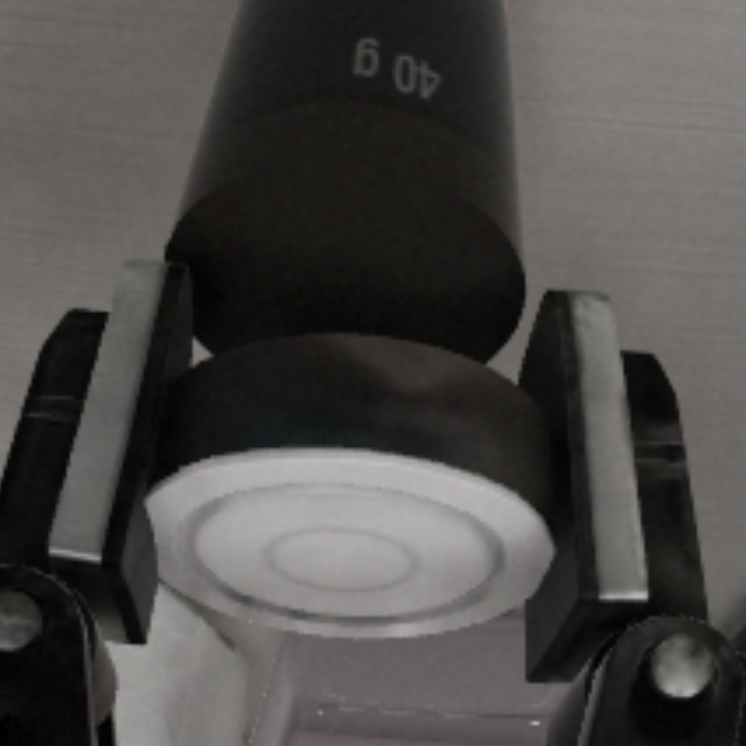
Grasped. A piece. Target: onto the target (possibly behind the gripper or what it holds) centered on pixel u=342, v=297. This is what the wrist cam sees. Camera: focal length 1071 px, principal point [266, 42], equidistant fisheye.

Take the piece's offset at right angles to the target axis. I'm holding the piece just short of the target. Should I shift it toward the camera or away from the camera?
I should shift it toward the camera.
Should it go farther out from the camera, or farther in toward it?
Farther in toward the camera, 4 mm.
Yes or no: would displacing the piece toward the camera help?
Yes
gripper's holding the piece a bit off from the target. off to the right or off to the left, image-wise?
to the right
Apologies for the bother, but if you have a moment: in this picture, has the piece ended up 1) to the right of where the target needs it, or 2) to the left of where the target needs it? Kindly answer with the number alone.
1
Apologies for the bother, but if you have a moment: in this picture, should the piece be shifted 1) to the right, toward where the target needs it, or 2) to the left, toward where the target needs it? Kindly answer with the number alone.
2
